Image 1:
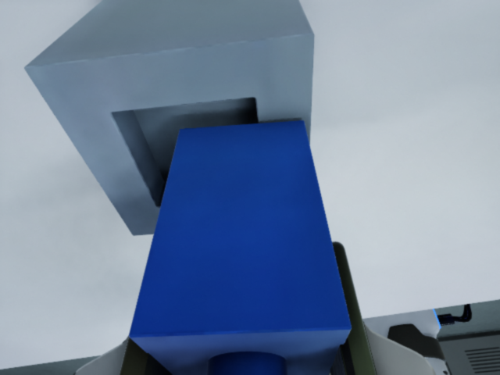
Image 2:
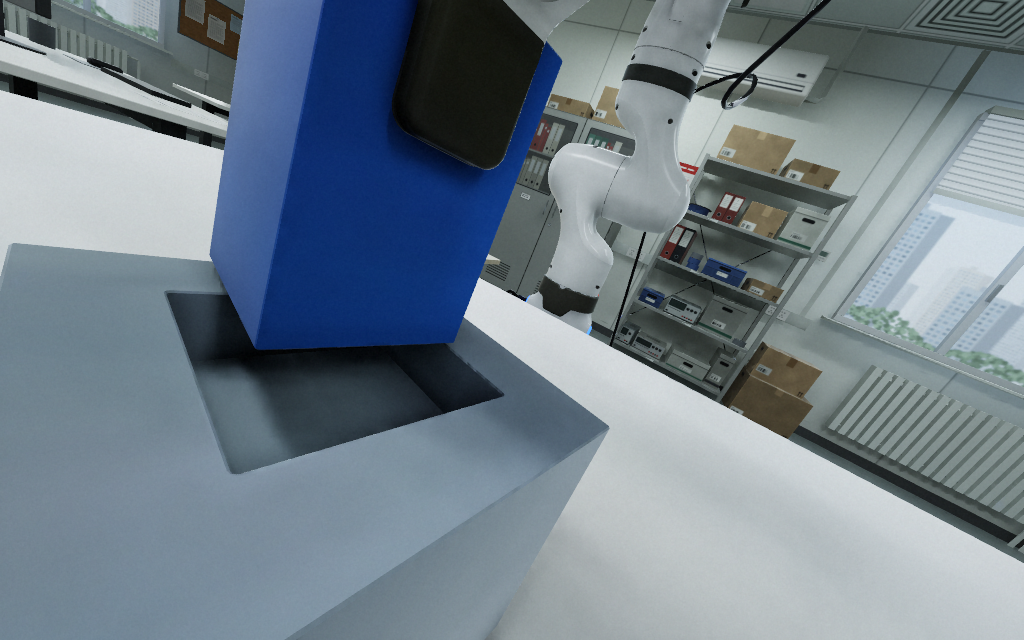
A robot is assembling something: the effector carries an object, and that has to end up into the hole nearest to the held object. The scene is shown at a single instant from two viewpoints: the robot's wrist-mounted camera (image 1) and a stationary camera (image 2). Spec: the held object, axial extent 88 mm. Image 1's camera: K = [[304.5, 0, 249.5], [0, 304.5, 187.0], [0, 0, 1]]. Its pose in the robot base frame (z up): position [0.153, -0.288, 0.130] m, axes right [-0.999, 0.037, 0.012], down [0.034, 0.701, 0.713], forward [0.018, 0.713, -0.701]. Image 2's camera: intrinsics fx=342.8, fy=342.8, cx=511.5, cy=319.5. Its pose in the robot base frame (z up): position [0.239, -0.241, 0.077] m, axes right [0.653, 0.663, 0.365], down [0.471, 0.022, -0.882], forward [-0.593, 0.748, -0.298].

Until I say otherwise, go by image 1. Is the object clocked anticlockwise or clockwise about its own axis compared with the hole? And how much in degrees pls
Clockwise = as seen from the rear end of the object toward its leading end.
Clockwise, 2°

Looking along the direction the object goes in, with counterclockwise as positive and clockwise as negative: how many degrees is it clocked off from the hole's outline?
-2°

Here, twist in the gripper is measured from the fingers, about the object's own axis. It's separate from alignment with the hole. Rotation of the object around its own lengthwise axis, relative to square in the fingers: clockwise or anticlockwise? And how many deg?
Clockwise, 1°

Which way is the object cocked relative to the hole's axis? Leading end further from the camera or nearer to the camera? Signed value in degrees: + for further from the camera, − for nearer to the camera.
-1

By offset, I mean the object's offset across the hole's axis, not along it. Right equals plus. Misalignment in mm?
19.4 mm

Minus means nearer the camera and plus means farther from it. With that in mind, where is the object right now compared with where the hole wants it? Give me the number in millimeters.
+0.6 mm
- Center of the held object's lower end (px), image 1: [246, 169]
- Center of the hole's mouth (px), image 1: [198, 161]
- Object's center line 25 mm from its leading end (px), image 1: [246, 218]
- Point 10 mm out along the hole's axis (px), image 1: [195, 178]
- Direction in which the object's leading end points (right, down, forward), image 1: [-0.01, -0.73, 0.68]
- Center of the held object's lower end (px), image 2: [338, 301]
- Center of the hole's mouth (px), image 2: [349, 347]
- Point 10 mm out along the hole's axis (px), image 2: [360, 306]
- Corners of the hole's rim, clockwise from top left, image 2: [163, 290], [393, 299], [505, 395], [230, 475]
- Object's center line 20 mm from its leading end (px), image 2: [358, 227]
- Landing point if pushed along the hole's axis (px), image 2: [336, 308]
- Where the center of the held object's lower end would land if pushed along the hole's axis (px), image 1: [246, 166]
